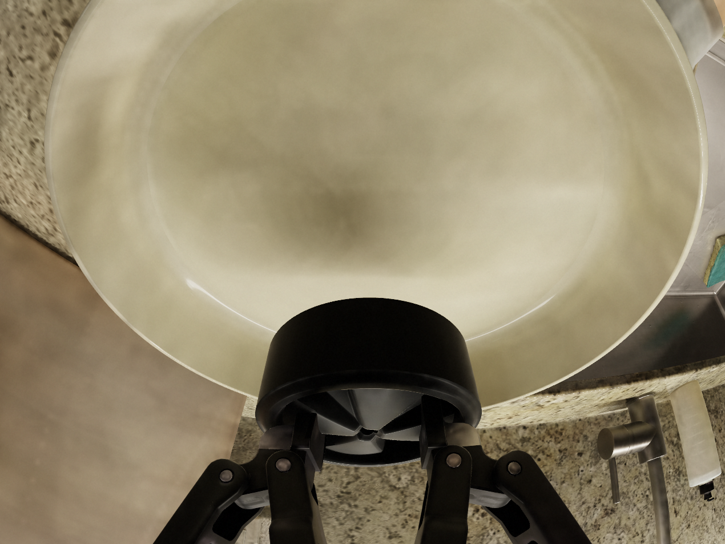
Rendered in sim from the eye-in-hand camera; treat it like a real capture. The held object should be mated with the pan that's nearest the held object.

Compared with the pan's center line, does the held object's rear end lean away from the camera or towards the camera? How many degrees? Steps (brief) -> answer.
Leading end at (368, 369)
30 mm back along its center line: (368, 434)
If it were straight, that would be at (363, 438)
The difference has a component of 3.0 px towards the camera
At about 0.61 px/mm, that's 3.0 / 0.61 = 4.9 mm
Its rear end leans asin(4.9 / 30) = 9° that way, so its leading end points away from the camera
=> Towards, 9°

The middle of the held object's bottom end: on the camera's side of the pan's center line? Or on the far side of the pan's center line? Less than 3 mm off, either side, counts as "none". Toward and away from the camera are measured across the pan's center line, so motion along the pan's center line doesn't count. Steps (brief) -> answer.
Leading end at (368, 369), pan at (364, 316)
Gap along the axis ≈ 15.1 mm
Pushed straight in, it lands at (370, 339)
Its miss has a component of 22.4 px away from the camera
Scale that way ≈ 1.25 px/mm
Offset = 22.4 / 1.25 = 17.9 mm
=> Far side

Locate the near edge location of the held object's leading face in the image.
(372, 297)

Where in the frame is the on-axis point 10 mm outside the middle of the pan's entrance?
(363, 337)

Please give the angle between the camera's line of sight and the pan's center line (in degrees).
56°

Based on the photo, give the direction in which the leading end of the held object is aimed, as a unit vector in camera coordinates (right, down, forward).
[0.01, -0.63, 0.77]
